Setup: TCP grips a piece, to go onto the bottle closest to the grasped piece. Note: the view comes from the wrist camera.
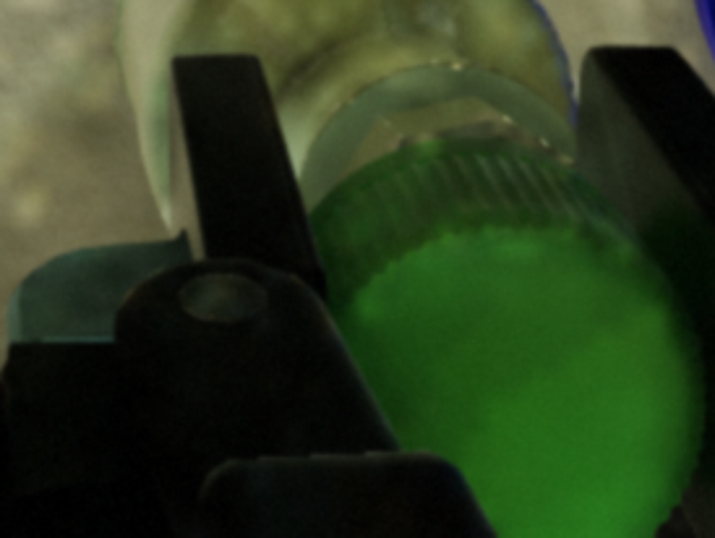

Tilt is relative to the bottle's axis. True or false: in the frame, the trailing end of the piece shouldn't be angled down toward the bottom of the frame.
True

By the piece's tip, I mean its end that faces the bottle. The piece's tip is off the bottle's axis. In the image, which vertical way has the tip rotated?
Up

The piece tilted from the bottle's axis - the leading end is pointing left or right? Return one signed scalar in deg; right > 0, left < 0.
0

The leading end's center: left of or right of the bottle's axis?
Left

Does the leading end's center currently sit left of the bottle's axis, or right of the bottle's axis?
Left

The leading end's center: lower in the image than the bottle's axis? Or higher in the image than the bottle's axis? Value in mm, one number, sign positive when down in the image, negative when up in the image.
-0.3

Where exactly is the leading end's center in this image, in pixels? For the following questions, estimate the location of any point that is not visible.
(459, 320)

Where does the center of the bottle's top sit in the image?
(477, 251)

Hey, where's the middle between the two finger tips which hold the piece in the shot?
(417, 164)

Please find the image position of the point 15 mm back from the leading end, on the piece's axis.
(505, 413)

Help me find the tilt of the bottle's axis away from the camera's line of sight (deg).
16 deg

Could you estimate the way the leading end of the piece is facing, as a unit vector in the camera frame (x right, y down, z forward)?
[-0.04, -0.15, 0.99]

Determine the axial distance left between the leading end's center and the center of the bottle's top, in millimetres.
23.8 mm

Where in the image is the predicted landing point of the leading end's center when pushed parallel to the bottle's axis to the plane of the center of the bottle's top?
(399, 249)

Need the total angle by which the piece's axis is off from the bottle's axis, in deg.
9 deg
